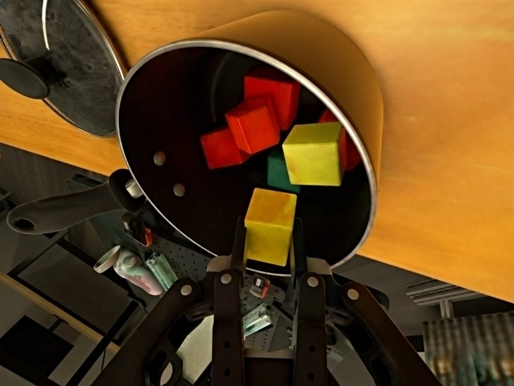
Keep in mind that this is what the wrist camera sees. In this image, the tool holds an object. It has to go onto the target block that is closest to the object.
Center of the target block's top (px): [283, 176]
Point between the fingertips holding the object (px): [268, 226]
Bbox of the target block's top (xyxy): [266, 156, 303, 194]
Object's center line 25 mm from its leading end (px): [267, 240]
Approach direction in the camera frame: [0.39, -0.63, 0.68]
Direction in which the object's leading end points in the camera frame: [0.20, -0.66, 0.72]
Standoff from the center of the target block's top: 52 mm
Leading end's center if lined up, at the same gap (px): [261, 217]
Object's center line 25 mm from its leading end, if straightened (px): [260, 238]
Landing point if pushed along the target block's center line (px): [294, 169]
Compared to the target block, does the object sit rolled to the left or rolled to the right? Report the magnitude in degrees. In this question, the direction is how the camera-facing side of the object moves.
Right, 2 degrees
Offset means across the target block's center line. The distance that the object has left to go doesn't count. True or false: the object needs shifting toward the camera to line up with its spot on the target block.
False
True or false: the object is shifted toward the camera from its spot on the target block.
True
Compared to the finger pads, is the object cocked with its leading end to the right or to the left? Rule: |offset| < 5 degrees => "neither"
Right
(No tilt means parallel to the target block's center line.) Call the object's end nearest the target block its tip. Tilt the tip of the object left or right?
Right
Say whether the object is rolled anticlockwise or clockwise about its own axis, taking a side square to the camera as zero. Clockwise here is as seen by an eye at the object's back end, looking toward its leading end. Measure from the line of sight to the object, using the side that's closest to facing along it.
Anticlockwise
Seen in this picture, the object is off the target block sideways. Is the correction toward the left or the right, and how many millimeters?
Toward the left, 6 mm
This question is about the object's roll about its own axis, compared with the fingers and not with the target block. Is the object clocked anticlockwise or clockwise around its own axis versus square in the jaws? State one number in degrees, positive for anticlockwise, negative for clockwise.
-2
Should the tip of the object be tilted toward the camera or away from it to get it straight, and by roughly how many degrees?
Toward the camera, 3°
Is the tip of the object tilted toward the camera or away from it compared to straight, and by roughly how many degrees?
Away from the camera, 3°
